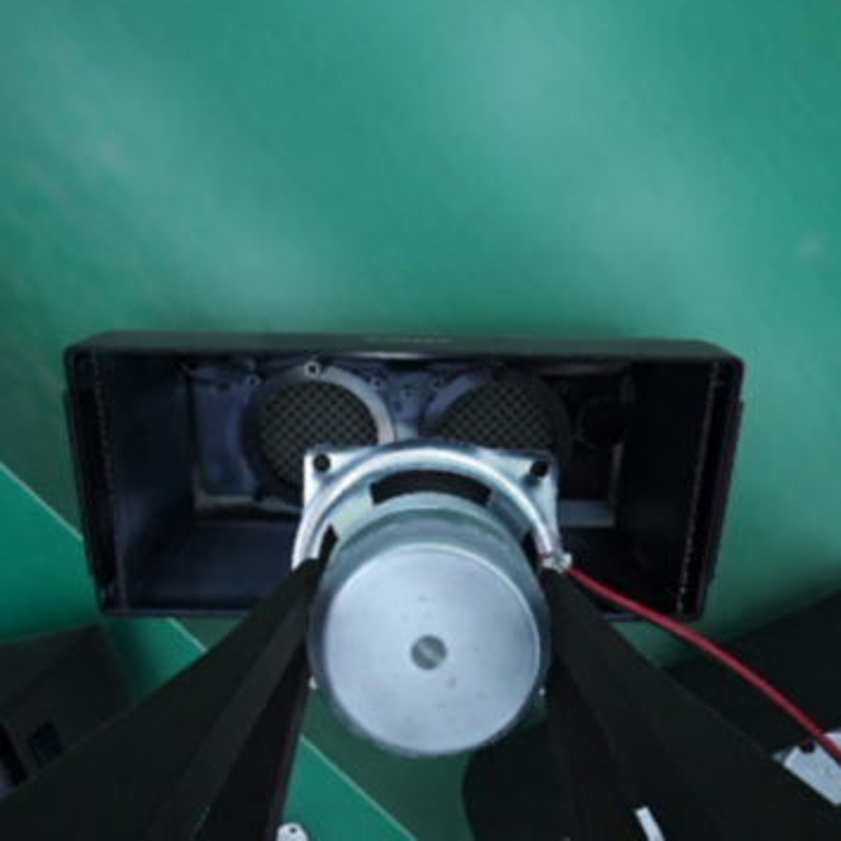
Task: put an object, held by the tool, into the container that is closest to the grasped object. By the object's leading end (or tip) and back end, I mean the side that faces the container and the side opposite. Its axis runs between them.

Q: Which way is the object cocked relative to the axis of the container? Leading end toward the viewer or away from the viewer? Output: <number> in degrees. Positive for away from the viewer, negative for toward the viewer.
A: 9
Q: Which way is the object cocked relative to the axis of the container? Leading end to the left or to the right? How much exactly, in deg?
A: 1 degree right
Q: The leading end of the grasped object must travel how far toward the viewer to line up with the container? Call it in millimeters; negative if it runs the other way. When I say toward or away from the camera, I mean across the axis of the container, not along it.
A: 1.2
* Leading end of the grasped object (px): (427, 566)
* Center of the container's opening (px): (404, 494)
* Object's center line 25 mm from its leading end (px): (428, 620)
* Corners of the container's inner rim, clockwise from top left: (91, 347), (715, 357), (675, 621), (125, 615)
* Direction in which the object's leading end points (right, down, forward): [0.01, -0.06, 1.00]
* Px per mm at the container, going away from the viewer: 2.8
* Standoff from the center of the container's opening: 40.0 mm
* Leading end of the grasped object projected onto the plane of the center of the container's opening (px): (424, 497)
